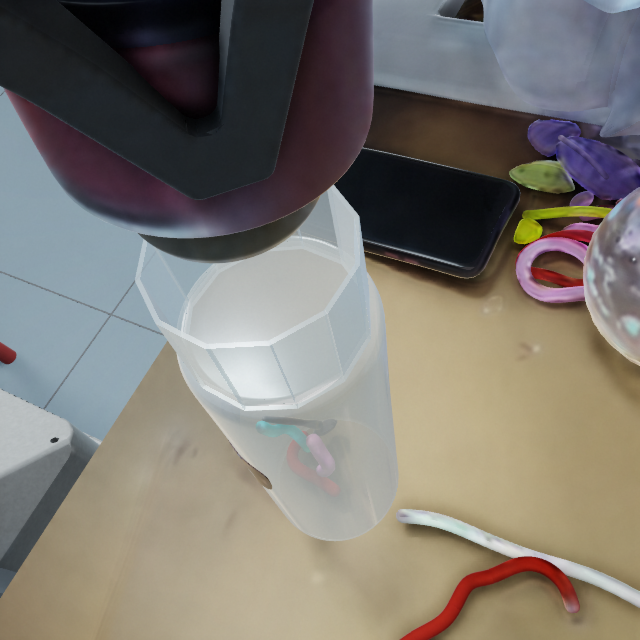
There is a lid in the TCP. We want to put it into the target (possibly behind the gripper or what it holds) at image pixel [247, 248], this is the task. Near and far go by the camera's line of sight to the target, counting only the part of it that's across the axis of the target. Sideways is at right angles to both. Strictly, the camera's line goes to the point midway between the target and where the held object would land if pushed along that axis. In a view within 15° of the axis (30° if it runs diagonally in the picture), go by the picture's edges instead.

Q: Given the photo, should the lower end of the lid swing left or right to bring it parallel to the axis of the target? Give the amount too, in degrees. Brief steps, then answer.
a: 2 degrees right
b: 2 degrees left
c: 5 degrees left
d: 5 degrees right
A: Lower end at x=226, y=190
30 mm back along its center line: x=198, y=85
If it were straight, that would be at x=186, y=87
The difference has a component of 12.2 px right
At about 4.96 px/mm, that's 12.2 / 4.96 = 2.5 mm
Its back end leans asin(2.5 / 30) = 5° that way, so its lower end points left
So: d
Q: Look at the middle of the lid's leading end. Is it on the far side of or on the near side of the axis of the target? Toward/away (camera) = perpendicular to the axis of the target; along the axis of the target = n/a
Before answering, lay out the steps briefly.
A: Lower end at x=226, y=190, target at x=247, y=248
Gap along the axis ≈ 19.5 mm
Pushed straight in, it lands at x=246, y=240
Its miss has a component of 8.2 px to the far side
Scale that way ≈ 2.85 px/mm
Offset = 8.2 / 2.85 = 2.9 mm
So: Far side
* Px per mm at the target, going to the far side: 2.9
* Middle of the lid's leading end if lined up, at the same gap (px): x=227, y=198
